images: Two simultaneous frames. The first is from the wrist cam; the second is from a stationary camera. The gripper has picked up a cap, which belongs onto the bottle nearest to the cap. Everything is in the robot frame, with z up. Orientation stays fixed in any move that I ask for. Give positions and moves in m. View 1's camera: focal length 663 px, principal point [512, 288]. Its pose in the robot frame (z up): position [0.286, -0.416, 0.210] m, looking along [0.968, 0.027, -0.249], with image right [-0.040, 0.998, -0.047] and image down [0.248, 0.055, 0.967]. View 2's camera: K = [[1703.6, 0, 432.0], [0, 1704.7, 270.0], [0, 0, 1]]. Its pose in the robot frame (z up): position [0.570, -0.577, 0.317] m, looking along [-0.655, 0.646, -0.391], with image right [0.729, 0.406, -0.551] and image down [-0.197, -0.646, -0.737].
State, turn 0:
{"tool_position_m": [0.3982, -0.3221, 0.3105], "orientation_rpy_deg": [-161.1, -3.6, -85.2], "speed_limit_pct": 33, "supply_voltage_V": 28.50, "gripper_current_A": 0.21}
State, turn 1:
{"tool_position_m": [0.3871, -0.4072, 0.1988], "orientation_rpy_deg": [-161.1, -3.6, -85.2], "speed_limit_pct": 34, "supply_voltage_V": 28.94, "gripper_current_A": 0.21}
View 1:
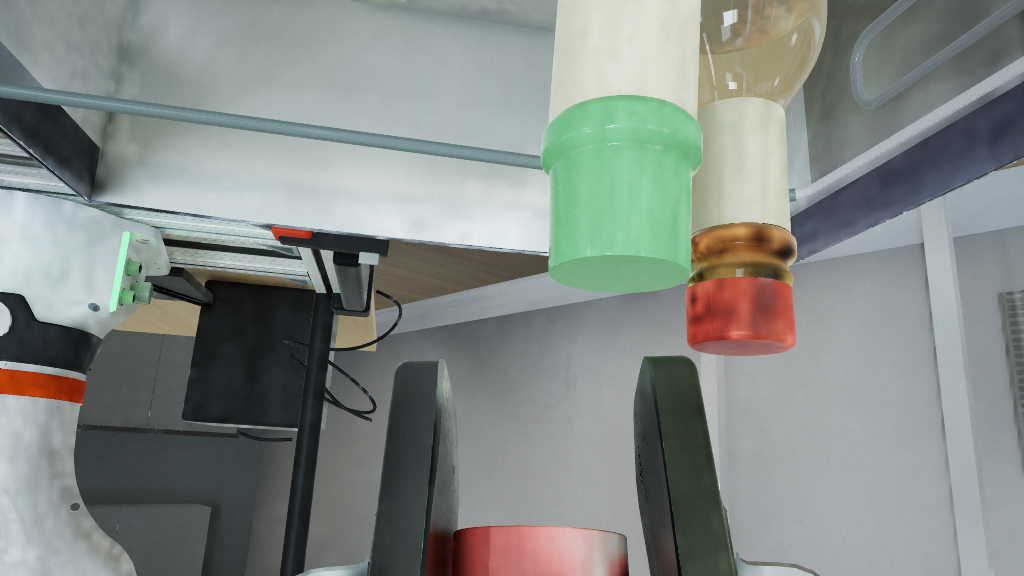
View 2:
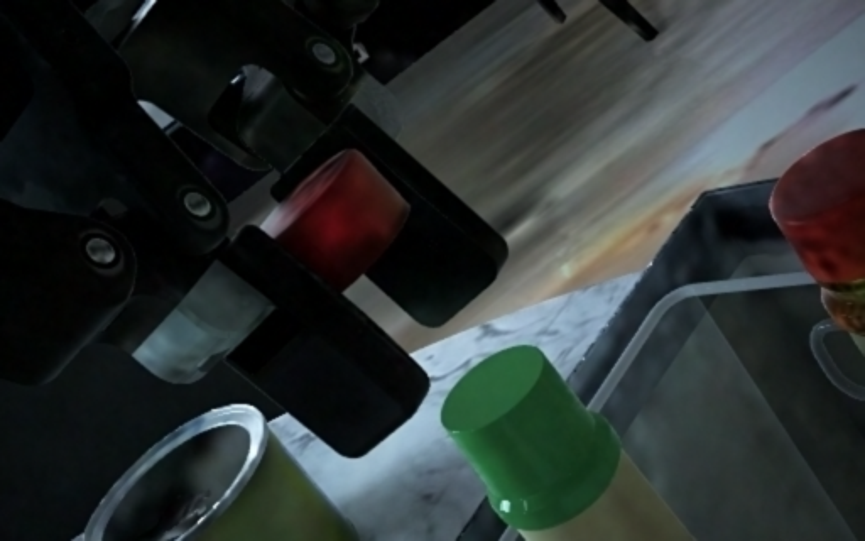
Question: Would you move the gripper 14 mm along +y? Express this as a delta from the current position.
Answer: [0.0000, 0.0140, 0.0000]

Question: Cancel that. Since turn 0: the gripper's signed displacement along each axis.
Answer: [-0.0111, -0.0851, -0.1117]

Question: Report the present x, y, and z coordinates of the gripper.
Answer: [0.3871, -0.4072, 0.1988]

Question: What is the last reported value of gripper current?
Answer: 0.21 A

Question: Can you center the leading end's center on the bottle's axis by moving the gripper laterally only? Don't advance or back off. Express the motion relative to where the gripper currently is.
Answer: [-0.0034, 0.0103, 0.0000]
